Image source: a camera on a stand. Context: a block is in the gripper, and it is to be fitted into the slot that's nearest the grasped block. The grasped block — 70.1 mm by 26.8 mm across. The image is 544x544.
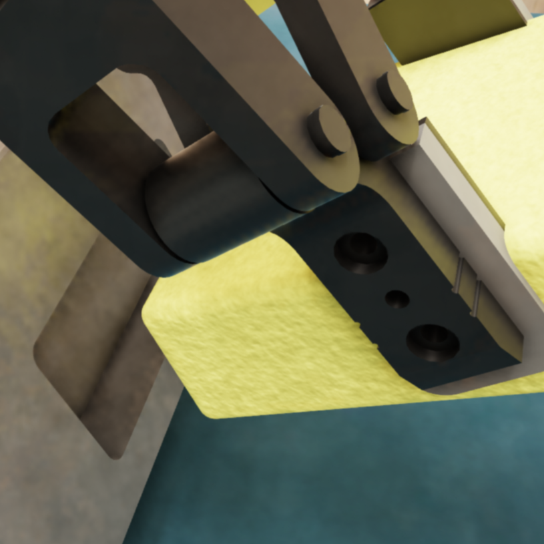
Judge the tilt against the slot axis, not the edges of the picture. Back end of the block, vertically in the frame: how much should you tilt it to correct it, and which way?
2°, up
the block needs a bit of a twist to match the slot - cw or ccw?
ccw
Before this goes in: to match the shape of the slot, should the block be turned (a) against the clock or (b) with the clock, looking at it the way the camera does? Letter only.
a
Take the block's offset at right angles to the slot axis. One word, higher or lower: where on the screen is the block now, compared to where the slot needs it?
higher
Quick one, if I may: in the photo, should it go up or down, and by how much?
Down, 2 mm
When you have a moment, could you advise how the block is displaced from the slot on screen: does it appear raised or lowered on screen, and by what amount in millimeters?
Raised, 2 mm
